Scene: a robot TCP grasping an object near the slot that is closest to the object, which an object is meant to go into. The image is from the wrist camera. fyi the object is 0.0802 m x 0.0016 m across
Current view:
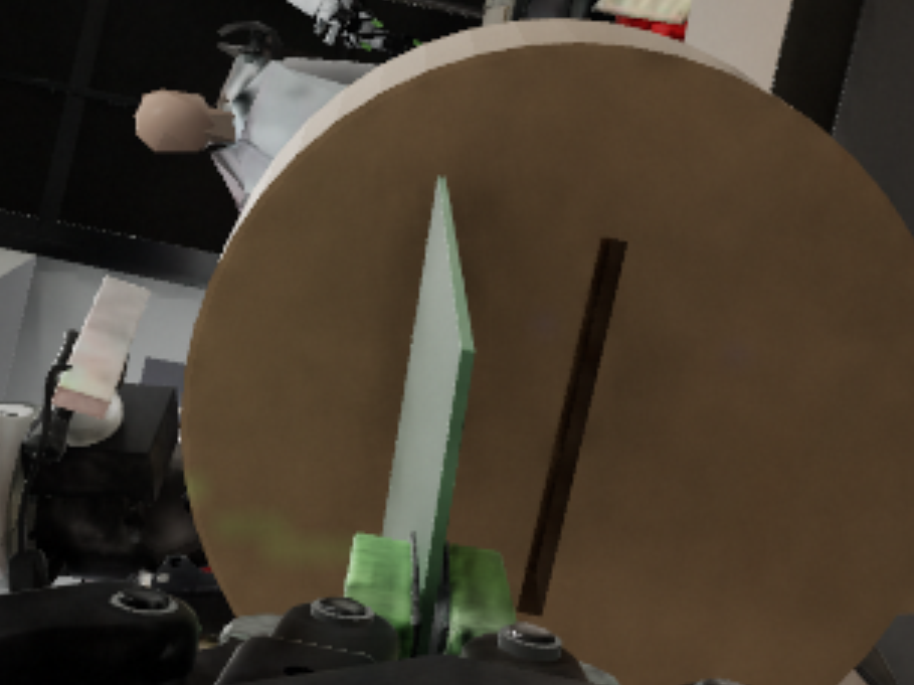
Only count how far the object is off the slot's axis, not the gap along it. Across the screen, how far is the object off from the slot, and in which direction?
31 mm to the left
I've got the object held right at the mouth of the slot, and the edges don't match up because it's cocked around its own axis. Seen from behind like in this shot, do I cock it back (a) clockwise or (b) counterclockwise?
a
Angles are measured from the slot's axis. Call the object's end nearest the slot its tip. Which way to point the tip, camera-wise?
Toward the camera.
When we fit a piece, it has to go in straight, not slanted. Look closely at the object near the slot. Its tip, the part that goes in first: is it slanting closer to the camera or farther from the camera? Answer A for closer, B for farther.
B
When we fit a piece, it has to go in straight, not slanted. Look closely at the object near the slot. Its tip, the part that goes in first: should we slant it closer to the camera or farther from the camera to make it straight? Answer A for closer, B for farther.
A
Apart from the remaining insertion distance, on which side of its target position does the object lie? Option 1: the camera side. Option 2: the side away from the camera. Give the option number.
1
